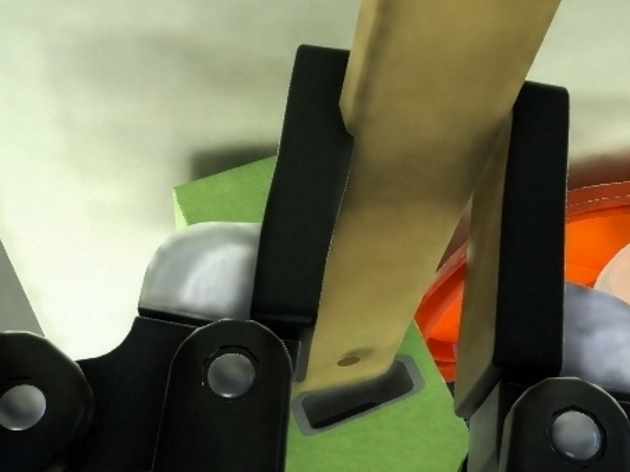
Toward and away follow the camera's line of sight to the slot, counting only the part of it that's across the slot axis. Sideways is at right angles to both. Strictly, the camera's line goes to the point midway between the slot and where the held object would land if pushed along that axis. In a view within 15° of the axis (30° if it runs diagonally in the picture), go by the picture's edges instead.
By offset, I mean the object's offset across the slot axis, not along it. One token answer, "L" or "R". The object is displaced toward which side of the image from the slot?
L
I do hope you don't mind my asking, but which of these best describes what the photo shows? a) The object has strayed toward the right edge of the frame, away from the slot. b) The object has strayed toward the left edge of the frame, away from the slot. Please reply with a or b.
b
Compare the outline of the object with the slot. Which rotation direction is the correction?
Counterclockwise
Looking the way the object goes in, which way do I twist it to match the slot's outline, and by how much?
Counterclockwise, 11.7°
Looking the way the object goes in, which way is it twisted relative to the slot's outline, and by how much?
Clockwise, 11.7°
